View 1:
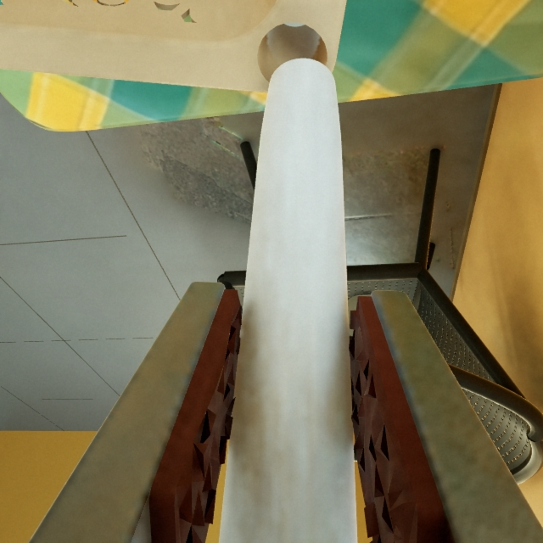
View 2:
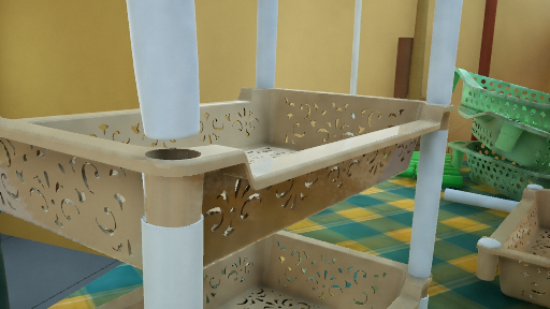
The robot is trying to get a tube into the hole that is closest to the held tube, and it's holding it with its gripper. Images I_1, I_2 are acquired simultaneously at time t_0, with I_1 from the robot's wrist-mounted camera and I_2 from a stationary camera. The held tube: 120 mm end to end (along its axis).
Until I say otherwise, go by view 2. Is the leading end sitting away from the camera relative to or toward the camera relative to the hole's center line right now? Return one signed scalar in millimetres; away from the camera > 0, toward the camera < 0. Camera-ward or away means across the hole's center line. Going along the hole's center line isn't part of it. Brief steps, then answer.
View 2: leading end at [172, 132], hole at [173, 154]
View 1: leading end at [302, 87], hole at [292, 58]
Let g be the gap along the axis, d the offset away from view 2's camera, and s the offset to the right in view 2
s ≈ -0.2 mm
In view 2 it looks 6.0 mm out along the axis: 0.98 g + 0.2 d = 6.0
In view 1 it looks 5.8 mm out along the axis: 0.46 g - 0.62 d - 0.63 s = 5.8
Solving: g = 6.9 mm, d = -4.0 mm
So: -4.0

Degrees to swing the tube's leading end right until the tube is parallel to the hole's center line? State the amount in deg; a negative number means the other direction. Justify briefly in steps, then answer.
Leading end at [172, 132]
30 mm back along its center line: [162, 22]
If it were straight, that would be at [171, 22]
The difference has a component of 8.4 px left
At about 3.87 px/mm, that's 8.4 / 3.87 = 2.2 mm
Its rear end leans asin(2.2 / 30) = 4° that way, so its leading end points right
So: -4
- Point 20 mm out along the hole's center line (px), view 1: [288, 107]
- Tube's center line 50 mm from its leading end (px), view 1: [296, 273]
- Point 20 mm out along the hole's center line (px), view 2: [172, 85]
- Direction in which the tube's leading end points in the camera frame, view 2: [0.02, 0.95, 0.30]
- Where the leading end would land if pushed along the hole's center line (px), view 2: [172, 157]
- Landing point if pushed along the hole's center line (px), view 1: [302, 71]

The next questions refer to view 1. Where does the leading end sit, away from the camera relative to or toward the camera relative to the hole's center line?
Away
